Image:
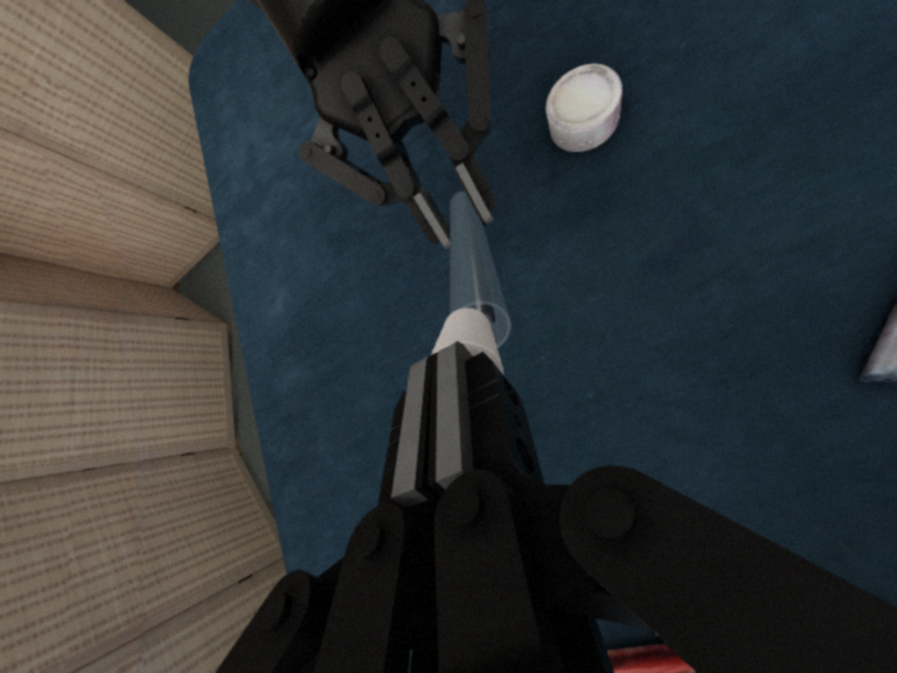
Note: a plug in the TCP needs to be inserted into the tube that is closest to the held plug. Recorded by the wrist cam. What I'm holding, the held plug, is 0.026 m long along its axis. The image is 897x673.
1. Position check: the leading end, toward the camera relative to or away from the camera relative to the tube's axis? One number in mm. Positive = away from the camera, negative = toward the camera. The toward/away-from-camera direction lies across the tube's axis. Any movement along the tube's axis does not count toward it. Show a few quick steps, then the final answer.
Leading end at (467, 327), tube at (480, 328)
Gap along the axis ≈ 4.1 mm
Pushed straight in, it lands at (466, 321)
Its miss has a component of 9.0 px toward the camera
Scale that way ≈ 2.52 px/mm
Offset = 9.0 / 2.52 = 3.6 mm
Answer: -3.6
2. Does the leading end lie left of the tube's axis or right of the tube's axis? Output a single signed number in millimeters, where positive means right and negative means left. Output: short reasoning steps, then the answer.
Leading end at (467, 327), tube at (480, 328)
Gap along the axis ≈ 4.1 mm
Pushed straight in, it lands at (466, 321)
Its miss has a component of 12.6 px left
Scale that way ≈ 2.92 px/mm
Offset = 12.6 / 2.92 = 4.3 mm
Answer: -4.3
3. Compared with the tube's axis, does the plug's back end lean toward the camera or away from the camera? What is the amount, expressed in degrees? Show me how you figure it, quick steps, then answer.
If it were straight, the plug would be seen about 31° from end-on
It's seen about 30° from end-on
Its back end leans 31 - 30 = 1° toward the camera, so its leading end points away from the camera
Answer: toward, 1°
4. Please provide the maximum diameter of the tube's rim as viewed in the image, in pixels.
54 px
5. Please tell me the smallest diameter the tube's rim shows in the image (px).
46 px
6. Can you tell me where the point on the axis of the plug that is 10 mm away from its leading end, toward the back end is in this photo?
(466, 343)
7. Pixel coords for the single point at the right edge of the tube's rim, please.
(507, 325)
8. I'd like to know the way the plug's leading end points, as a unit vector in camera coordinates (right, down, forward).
[0.08, -0.52, 0.85]
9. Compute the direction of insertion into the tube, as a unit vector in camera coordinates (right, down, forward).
[0.00, -0.53, 0.85]
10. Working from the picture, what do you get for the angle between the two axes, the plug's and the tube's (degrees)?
4°
